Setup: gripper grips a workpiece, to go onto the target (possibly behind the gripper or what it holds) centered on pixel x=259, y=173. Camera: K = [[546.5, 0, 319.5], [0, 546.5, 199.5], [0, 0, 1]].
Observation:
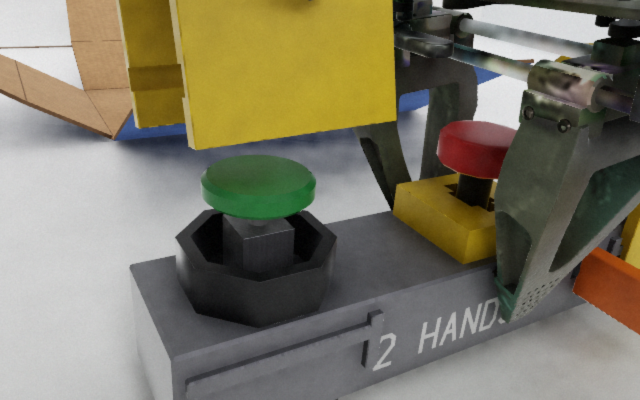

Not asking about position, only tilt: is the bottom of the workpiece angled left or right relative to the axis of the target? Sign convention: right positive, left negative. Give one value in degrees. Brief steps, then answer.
Bottom at [254, 124]
20 mm back along its center line: [246, 46]
If it were straight, that would be at [255, 47]
The difference has a component of 9.5 px left
At about 3.98 px/mm, that's 9.5 / 3.98 = 2.4 mm
Its rear end leans asin(2.4 / 20) = 7° that way, so its bottom points right
Answer: 7
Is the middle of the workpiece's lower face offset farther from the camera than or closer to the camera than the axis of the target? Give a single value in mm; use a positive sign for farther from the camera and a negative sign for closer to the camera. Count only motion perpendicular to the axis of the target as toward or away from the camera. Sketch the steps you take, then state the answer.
Bottom at [254, 124], target at [259, 173]
Gap along the axis ≈ 14.4 mm
Pushed straight on, it lands at [253, 174]
Its miss has a component of 0.8 px closer to the camera
Scale that way ≈ 1.41 px/mm
Offset = 0.8 / 1.41 = 0.6 mm
Answer: -0.6
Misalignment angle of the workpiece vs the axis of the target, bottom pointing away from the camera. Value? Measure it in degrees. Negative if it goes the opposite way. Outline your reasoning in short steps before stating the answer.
If it were straight, the workpiece would be seen about 72° from end-on
It's seen about 83° from end-on
Its rear end leans 83 - 72 = 11° farther from the camera, so its bottom points closer to the camera
Answer: -11
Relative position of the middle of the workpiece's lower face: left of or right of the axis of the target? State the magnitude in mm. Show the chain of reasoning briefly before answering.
Bottom at [254, 124], target at [259, 173]
Gap along the axis ≈ 14.4 mm
Pushed straight on, it lands at [253, 174]
Its miss has a component of 6.0 px left
Scale that way ≈ 3.62 px/mm
Offset = 6.0 / 3.62 = 1.7 mm
Answer: 1.7 mm left
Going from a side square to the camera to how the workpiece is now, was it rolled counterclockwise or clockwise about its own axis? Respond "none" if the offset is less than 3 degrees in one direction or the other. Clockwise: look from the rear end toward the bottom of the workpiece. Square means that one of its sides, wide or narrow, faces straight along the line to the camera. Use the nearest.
Counterclockwise
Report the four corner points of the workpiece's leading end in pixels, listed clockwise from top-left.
[135, 127], [289, 108], [397, 120], [195, 150]
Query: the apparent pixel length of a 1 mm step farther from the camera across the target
1.4
